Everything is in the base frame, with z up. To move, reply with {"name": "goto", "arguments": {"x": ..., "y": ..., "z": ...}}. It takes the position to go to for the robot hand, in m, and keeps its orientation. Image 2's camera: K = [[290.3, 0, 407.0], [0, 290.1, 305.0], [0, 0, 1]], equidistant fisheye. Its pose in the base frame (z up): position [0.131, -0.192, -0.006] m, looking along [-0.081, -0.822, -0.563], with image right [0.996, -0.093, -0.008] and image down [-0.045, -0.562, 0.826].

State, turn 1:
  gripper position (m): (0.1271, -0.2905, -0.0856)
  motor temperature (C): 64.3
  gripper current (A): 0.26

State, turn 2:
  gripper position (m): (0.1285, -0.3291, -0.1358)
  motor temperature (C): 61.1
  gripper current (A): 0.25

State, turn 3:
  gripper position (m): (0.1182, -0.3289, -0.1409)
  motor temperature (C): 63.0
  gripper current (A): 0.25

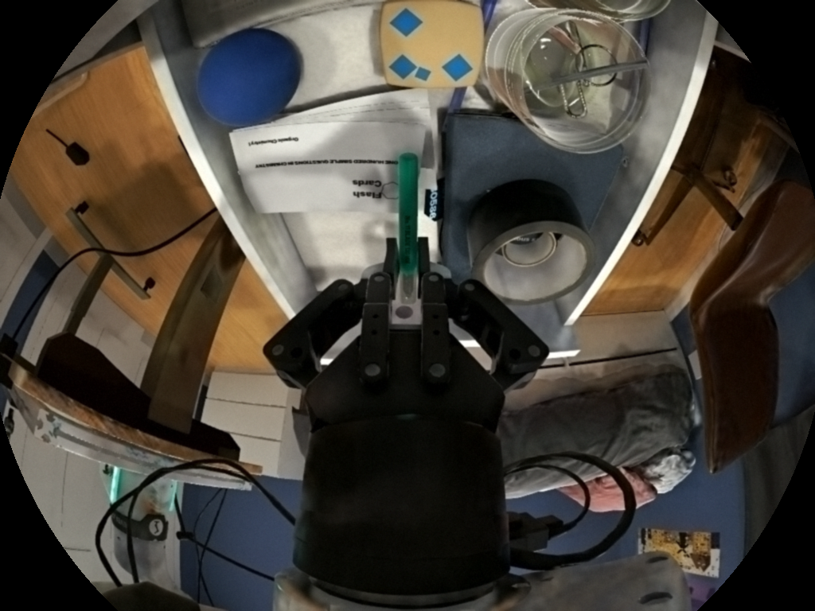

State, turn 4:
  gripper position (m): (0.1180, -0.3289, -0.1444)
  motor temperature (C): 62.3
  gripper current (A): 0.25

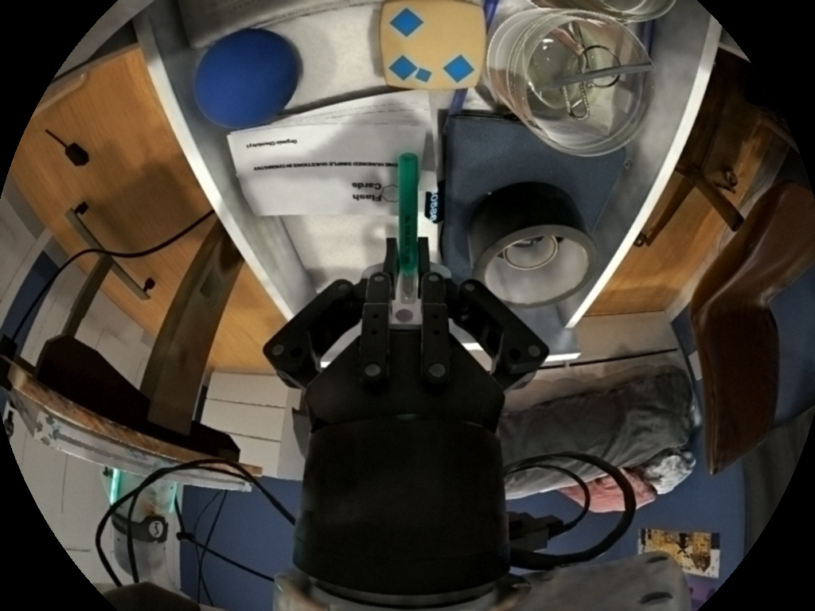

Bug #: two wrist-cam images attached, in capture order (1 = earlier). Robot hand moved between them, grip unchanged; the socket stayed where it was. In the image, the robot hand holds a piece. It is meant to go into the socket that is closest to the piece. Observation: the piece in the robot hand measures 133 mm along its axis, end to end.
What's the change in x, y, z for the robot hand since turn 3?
(-0.0002, 0.0000, -0.0035)
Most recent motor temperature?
62.3 C
